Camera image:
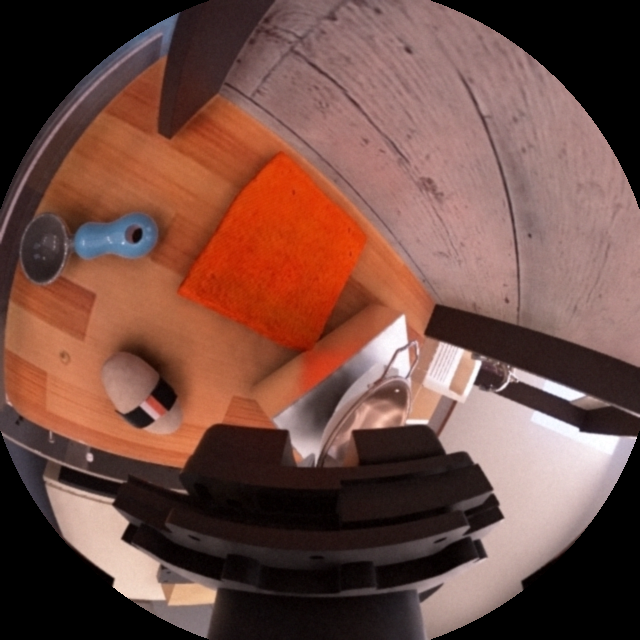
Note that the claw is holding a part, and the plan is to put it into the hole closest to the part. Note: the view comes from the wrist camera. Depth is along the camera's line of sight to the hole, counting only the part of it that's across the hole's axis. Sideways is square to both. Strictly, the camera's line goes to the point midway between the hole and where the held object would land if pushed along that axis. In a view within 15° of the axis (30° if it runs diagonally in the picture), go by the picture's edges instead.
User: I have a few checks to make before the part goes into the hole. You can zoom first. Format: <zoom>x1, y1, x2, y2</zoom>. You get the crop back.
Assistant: <zoom>200, 300, 490, 590</zoom>
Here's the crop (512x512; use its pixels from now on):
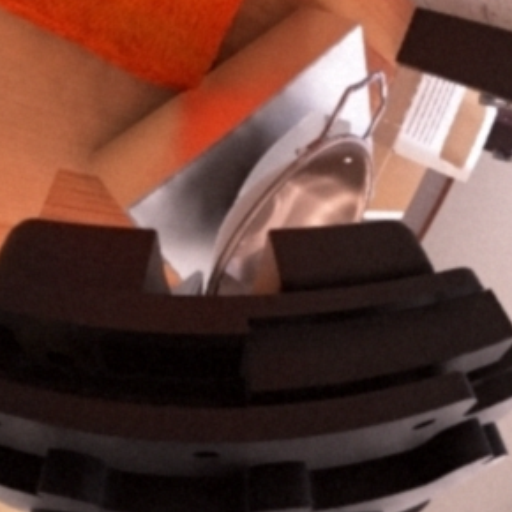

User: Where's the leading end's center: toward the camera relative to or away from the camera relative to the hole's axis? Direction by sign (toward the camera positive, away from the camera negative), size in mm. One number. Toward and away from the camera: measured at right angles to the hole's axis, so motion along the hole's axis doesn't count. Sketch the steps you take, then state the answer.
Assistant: Leading end at [253, 216], hole at [296, 194]
Gap along the axis ≈ 3.8 mm
Pushed straight in, it lands at [248, 212]
Its miss has a component of 26.6 px toward the camera
Scale that way ≈ 1.07 px/mm
Offset = 26.6 / 1.07 = 24.9 mm
So: 24.9

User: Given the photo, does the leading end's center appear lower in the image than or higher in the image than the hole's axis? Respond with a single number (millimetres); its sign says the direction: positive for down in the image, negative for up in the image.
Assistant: 20.4

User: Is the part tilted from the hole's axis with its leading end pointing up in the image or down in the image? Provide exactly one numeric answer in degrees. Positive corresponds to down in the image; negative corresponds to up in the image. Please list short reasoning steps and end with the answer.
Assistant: Leading end at [253, 216]
10 mm back along its center line: [269, 227]
If it were straight, that would be at [268, 228]
The difference has a component of 1.5 px up in the image
At about 2.27 px/mm, that's 1.5 / 2.27 = 0.7 mm
Its rear end leans asin(0.7 / 10) = 4° that way, so its leading end points down in the image
So: 4
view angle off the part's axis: 59°
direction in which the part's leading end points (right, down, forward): [-0.63, -0.21, 0.75]
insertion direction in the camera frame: [-0.58, -0.24, 0.78]
